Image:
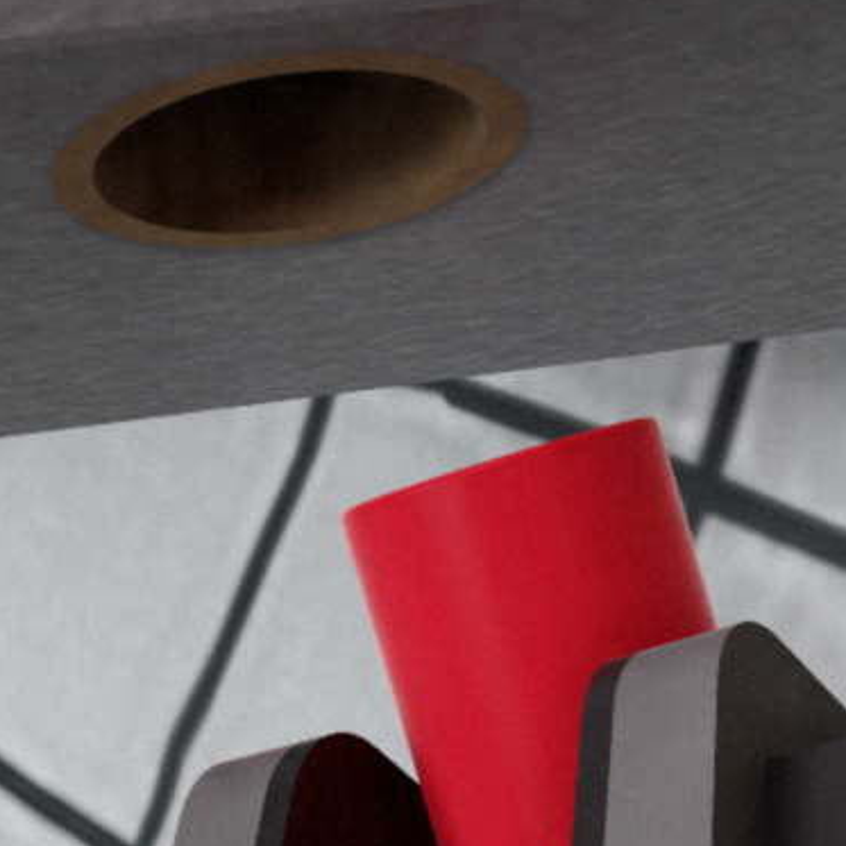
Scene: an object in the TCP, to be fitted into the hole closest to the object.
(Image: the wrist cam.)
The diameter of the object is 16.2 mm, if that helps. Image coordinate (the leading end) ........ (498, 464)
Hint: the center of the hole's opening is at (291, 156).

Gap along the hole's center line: 14.8 mm

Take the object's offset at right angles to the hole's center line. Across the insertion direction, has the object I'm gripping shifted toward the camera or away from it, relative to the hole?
It has shifted away from the camera.

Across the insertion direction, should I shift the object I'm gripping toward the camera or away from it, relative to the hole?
I should shift it toward the camera.

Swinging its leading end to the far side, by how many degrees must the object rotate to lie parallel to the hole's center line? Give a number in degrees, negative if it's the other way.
13

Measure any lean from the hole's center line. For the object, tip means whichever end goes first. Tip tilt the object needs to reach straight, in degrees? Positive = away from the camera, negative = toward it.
+13°
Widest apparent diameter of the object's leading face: 331 px
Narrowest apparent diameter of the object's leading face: 14 px

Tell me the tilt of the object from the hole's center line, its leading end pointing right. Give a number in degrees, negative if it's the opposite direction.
-8
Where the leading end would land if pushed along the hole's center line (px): (452, 187)
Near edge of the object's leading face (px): (507, 453)
